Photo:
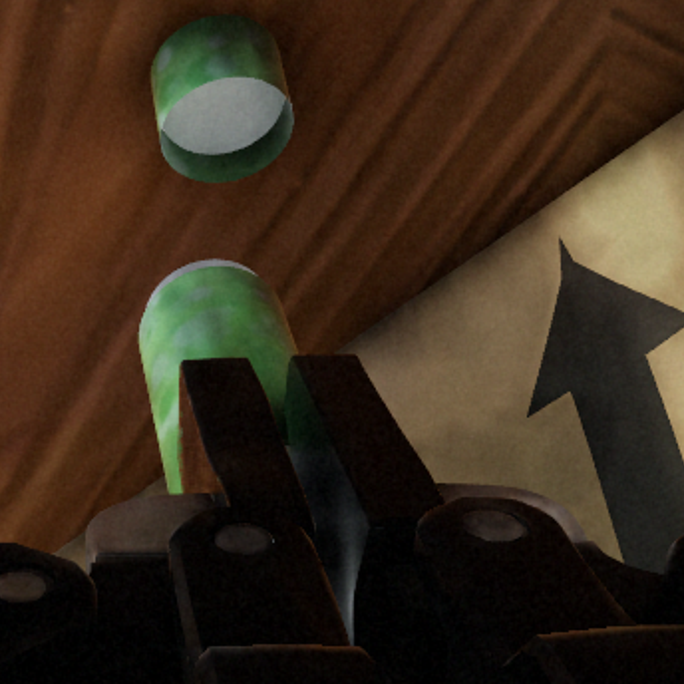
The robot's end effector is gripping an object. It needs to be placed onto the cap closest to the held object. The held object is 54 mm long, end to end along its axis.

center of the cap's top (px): (222, 108)
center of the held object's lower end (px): (206, 313)
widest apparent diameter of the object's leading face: 130 px
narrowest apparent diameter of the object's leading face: 111 px
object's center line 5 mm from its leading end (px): (212, 333)
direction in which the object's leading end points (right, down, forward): [-0.05, -0.63, 0.78]
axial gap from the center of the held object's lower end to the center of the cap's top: 36.1 mm
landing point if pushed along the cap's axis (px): (173, 118)
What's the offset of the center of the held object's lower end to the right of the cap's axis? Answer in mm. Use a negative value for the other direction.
-6.7
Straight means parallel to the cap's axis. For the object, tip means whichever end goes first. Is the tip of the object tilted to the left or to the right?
The tip is tilted to the left.
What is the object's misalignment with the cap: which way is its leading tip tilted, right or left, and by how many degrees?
Left, 4 degrees
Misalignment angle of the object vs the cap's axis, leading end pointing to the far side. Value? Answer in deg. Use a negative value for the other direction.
18
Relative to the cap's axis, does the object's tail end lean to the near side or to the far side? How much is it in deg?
near side, 18°
